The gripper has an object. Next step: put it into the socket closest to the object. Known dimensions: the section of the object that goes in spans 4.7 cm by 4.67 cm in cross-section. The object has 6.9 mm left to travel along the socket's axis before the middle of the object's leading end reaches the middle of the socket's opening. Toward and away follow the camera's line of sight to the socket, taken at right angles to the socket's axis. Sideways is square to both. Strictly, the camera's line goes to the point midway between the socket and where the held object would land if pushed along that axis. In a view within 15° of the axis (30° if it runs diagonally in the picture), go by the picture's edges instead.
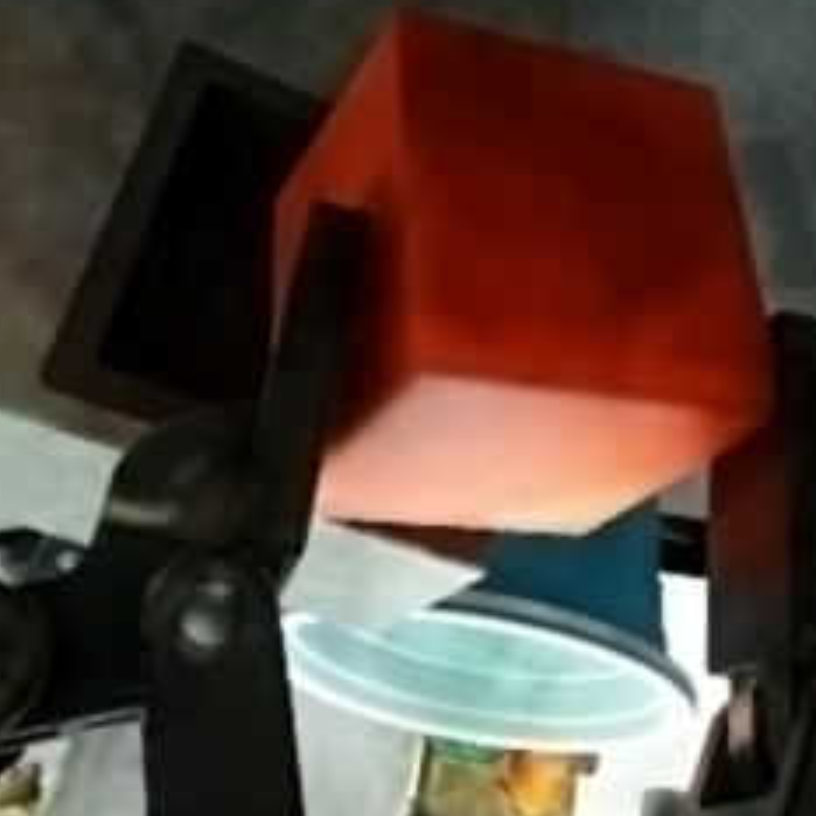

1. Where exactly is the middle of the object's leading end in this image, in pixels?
[426, 365]

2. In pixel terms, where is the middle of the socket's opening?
[316, 272]

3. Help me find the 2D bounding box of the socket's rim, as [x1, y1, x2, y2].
[89, 78, 491, 485]

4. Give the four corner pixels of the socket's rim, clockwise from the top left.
[207, 78], [491, 203], [436, 485], [89, 361]

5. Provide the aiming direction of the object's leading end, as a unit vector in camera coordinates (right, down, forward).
[-0.46, 0.52, 0.72]

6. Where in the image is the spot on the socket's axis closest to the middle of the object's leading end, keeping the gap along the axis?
[332, 252]

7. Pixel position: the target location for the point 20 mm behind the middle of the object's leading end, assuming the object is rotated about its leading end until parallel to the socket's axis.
[489, 309]

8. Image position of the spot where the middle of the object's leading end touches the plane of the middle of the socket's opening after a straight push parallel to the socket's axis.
[406, 382]

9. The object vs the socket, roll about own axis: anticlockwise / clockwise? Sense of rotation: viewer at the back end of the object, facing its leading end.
anticlockwise

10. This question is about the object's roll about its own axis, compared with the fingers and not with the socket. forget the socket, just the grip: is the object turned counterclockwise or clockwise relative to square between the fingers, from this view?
counterclockwise

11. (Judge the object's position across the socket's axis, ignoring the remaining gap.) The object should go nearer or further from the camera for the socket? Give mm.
Further, 2.9 mm.

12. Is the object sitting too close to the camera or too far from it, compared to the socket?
Too close
